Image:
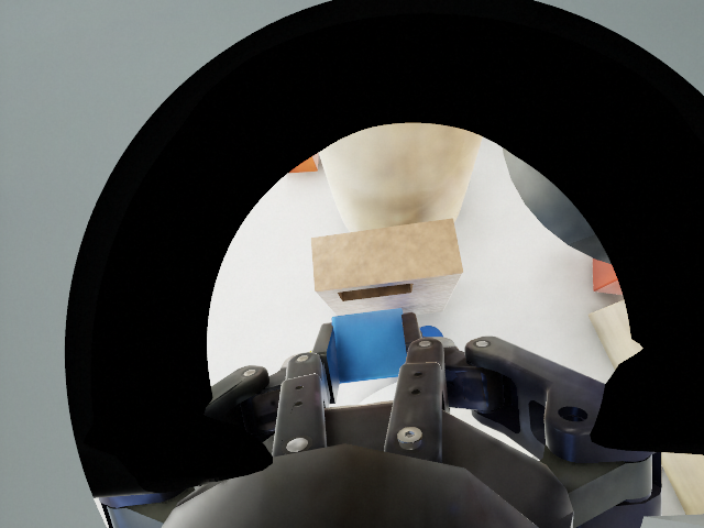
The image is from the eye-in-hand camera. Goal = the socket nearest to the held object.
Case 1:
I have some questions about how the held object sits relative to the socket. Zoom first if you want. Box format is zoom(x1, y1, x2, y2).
zoom(280, 240, 470, 430)
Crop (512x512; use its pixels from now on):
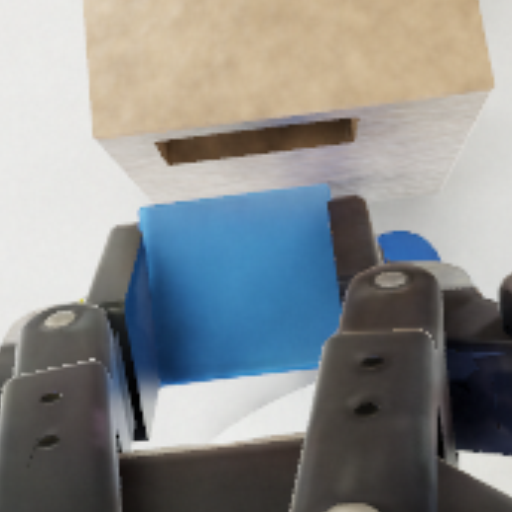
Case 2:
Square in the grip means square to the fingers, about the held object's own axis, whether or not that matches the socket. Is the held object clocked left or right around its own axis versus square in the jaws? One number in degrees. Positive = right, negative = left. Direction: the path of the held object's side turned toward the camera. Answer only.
6
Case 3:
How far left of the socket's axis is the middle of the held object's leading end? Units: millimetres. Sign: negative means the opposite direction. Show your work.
Leading end at (232, 200), socket at (258, 142)
Gap along the axis ≈ 11.9 mm
Pushed straight in, it lands at (224, 135)
Its miss has a component of 32.2 px left
Scale that way ≈ 5.5 px/mm
Offset = 32.2 / 5.5 = 5.9 mm
Answer: 5.9
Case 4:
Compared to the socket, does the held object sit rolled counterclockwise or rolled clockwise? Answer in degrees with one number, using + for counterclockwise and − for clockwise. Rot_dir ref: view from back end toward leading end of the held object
-5
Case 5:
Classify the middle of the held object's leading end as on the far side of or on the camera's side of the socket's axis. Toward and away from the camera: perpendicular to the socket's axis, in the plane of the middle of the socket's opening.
camera's side
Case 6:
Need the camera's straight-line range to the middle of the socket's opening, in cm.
20.3 cm
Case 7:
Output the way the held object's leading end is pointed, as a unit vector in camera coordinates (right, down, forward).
[-0.11, -0.95, 0.29]
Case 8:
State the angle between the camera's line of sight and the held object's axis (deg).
81°
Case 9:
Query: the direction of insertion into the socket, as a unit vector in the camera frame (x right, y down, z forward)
[-0.10, -0.95, 0.31]
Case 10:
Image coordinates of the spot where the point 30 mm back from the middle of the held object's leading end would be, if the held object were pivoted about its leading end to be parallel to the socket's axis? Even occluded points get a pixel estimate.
(251, 376)
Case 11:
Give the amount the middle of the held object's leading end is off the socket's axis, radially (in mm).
10.0 mm
